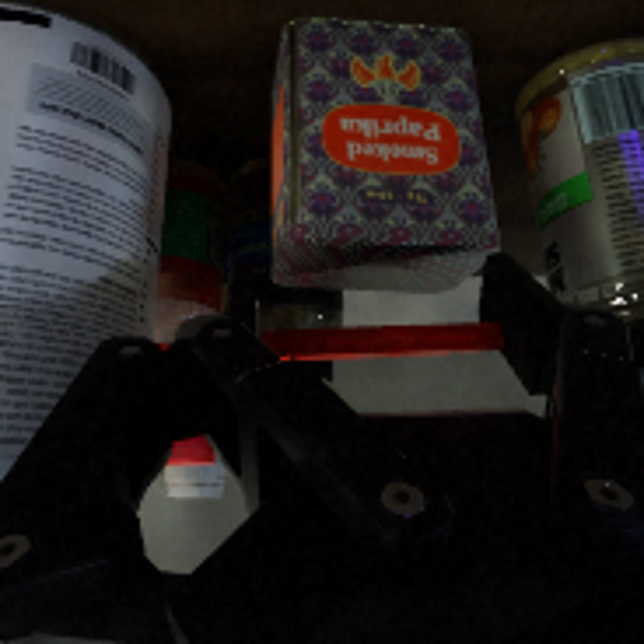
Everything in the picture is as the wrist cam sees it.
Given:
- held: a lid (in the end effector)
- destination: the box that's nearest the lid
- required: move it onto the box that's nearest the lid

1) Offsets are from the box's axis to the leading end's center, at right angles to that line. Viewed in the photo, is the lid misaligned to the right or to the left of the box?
Left
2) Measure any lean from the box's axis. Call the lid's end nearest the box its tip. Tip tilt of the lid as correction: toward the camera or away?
As correction, the tip should be tilted 10.6° away from the camera.
